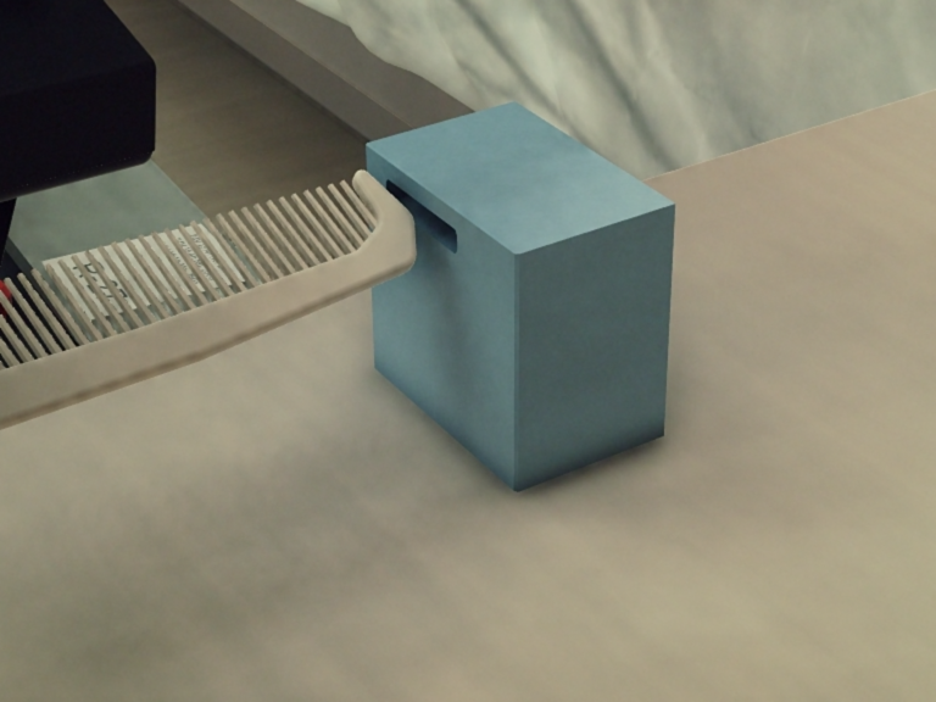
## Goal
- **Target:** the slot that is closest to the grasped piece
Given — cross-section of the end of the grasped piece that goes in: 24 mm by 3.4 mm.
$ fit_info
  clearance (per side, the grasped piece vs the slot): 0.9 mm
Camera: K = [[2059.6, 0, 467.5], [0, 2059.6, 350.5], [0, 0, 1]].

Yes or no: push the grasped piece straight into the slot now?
No. Roll the grasped piece 32° counterclockwise, as seen from its tail end. Then slide it straight in.
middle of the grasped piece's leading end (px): (410, 216)
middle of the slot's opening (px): (420, 215)
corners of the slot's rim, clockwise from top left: (385, 177), (457, 230), (457, 255), (386, 201)
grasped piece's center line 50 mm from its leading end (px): (170, 290)
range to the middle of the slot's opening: 39.2 cm
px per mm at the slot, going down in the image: 5.3
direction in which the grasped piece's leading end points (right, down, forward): [0.84, -0.29, 0.45]
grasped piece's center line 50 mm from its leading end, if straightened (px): (170, 289)
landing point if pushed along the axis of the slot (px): (420, 213)
